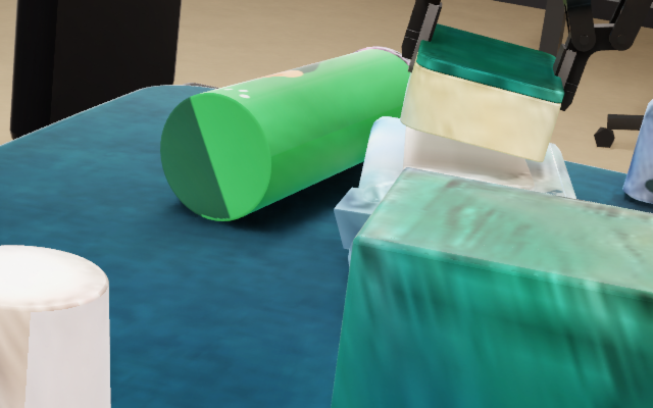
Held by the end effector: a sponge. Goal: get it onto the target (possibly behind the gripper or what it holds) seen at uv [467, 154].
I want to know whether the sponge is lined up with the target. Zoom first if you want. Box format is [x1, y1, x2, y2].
[370, 10, 620, 260]
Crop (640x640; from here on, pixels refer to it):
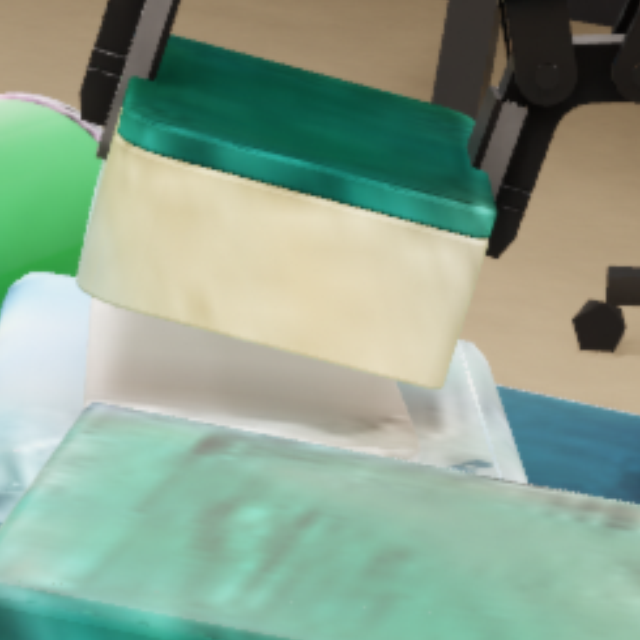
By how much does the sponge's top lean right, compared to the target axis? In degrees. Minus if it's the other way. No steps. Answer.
7.3
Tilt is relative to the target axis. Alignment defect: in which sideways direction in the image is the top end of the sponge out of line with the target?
Right
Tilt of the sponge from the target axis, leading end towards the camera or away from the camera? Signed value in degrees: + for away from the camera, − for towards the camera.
-1.3
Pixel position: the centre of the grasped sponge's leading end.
[260, 284]
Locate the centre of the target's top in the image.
[248, 369]
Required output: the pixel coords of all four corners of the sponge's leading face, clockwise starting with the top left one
[95, 184], [425, 274], [448, 398], [72, 296]
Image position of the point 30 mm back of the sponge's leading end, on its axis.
[301, 145]
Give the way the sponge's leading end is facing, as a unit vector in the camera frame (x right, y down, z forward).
[-0.25, 0.92, 0.30]
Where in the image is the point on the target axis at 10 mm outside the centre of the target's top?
[255, 323]
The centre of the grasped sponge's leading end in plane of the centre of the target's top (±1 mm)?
No
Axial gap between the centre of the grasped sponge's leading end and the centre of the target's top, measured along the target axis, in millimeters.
18.2 mm
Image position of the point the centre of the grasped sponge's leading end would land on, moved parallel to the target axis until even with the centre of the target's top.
[247, 368]
